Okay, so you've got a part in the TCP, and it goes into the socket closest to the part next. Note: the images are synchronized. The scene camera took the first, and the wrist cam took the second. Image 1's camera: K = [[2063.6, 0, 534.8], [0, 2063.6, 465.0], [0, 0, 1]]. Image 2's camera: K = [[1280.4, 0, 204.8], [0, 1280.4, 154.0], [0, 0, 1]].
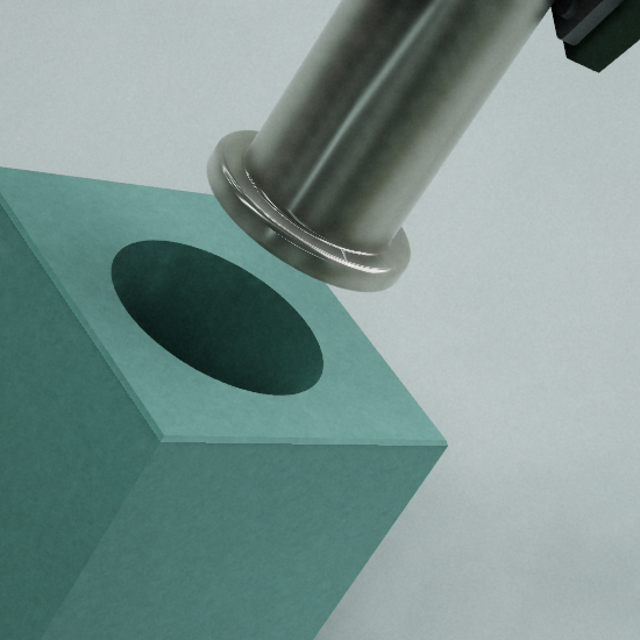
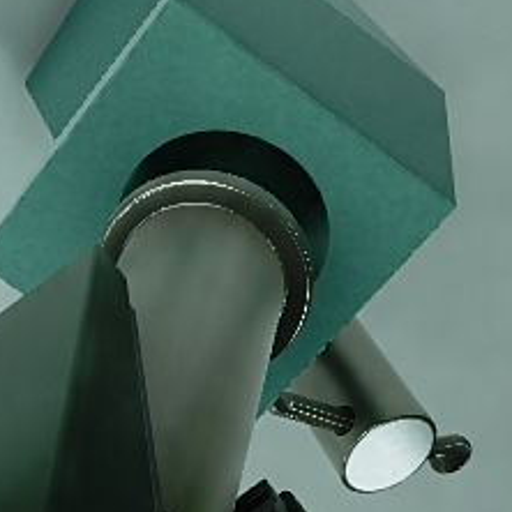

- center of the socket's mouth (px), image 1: [219, 315]
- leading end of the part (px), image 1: [302, 221]
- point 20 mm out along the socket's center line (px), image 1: [298, 185]
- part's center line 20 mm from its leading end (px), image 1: [391, 85]
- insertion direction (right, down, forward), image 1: [-0.53, 0.72, 0.45]
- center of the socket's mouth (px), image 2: [222, 230]
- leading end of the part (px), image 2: [206, 269]
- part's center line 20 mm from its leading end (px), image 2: [175, 351]
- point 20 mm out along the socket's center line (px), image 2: [200, 302]
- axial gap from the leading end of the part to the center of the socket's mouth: 16.6 mm
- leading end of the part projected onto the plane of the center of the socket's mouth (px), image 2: [223, 212]
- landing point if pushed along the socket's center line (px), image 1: [237, 328]

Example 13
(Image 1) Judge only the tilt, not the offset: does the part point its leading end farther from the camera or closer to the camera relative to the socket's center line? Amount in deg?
1° closer

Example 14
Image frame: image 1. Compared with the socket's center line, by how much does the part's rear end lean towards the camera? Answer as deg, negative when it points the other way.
-1

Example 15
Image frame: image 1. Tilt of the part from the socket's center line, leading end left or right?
left

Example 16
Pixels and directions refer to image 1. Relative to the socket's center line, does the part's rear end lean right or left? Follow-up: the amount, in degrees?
2° right

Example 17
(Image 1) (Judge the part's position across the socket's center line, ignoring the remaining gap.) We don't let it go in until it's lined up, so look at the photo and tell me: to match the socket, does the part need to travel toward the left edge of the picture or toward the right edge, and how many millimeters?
Toward the left edge, 2.6 mm

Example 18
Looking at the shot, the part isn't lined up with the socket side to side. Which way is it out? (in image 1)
Right

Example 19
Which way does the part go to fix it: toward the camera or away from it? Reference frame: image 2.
Away from the camera, 2.6 mm.

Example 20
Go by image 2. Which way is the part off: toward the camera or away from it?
Toward the camera, 2.6 mm.
